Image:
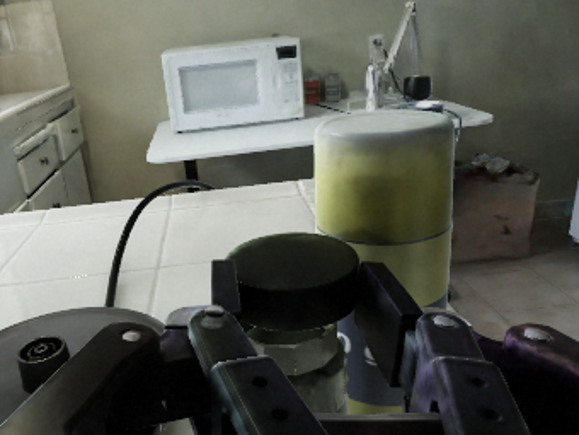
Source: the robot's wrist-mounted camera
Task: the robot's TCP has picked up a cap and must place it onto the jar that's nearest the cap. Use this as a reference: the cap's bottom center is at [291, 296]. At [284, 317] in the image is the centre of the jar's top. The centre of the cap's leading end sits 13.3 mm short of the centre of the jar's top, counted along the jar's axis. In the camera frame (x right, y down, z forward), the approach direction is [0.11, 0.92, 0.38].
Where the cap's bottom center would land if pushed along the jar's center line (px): [293, 330]

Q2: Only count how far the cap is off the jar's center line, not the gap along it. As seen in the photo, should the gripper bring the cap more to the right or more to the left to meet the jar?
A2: It should bring it more to the left.

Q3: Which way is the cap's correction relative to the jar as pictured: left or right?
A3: Left
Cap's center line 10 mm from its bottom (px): [289, 269]

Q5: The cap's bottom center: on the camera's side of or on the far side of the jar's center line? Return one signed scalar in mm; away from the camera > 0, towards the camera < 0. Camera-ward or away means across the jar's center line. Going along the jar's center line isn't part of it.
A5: -8.7

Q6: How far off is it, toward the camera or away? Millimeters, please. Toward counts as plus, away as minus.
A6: +8.7 mm
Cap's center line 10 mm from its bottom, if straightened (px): [289, 269]
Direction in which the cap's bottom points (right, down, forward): [0.12, 0.91, 0.40]
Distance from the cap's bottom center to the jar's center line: 9.2 mm
